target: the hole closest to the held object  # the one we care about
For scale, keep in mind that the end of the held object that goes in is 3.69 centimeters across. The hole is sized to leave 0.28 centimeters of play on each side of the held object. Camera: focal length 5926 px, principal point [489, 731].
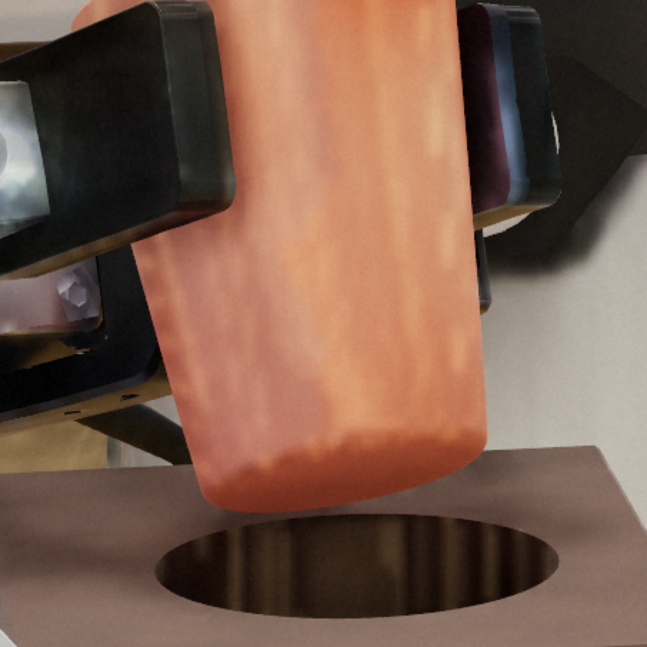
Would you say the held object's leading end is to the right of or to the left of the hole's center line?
Left

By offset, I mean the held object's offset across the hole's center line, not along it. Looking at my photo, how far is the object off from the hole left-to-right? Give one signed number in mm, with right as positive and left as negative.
-0.8 mm

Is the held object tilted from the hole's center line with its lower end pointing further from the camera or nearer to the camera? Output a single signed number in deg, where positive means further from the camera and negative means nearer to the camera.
-25

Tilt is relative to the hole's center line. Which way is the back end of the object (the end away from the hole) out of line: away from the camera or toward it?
Away from the camera

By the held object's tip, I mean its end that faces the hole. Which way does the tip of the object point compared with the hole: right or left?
Right

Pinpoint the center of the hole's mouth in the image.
[357, 564]

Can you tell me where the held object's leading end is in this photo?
[346, 479]

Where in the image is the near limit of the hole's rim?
[358, 618]

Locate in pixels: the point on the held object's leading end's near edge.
[335, 451]

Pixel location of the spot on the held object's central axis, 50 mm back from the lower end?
[263, 13]

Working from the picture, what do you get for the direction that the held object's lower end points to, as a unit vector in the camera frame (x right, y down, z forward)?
[0.18, 0.97, -0.15]

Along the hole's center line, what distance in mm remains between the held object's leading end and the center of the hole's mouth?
8.9 mm

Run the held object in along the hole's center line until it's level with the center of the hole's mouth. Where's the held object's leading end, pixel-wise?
[349, 563]
